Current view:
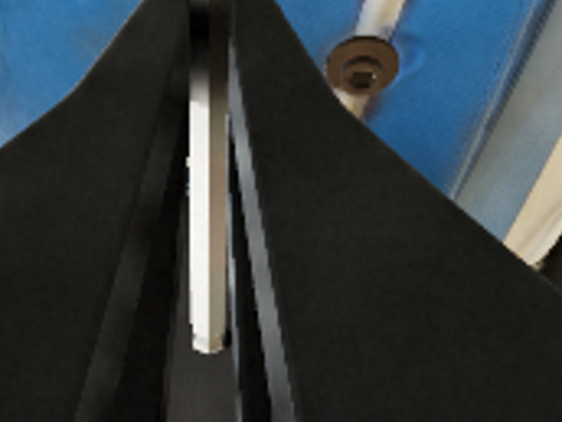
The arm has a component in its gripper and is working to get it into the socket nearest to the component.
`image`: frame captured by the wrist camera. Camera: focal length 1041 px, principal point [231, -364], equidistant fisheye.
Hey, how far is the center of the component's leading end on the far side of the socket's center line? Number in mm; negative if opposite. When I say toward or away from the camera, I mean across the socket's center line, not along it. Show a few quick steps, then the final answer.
Leading end at [208, 344], socket at [211, 337]
Gap along the axis ≈ 9.0 mm
Pushed straight in, it lands at [208, 372]
Its miss has a component of 34.9 px to the near side
Scale that way ≈ 4.57 px/mm
Offset = 34.9 / 4.57 = 7.6 mm
Answer: -7.6
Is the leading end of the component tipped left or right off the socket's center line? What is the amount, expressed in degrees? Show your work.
Leading end at [208, 344]
50 mm back along its center line: [208, 177]
If it were straight, that would be at [211, 135]
The difference has a component of 1.8 px left
At about 7.8 px/mm, that's 1.8 / 7.8 = 0.2 mm
Its rear end leans asin(0.2 / 50) = 0° that way
Answer: 0°
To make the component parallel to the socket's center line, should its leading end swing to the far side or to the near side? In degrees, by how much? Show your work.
If it were straight, the component would be seen about 34° from end-on
It's seen about 26° from end-on
Its rear end leans 34 - 26 = 8° to the near side, so its leading end points to the far side
Answer: 8° to the near side
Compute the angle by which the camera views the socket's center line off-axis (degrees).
35
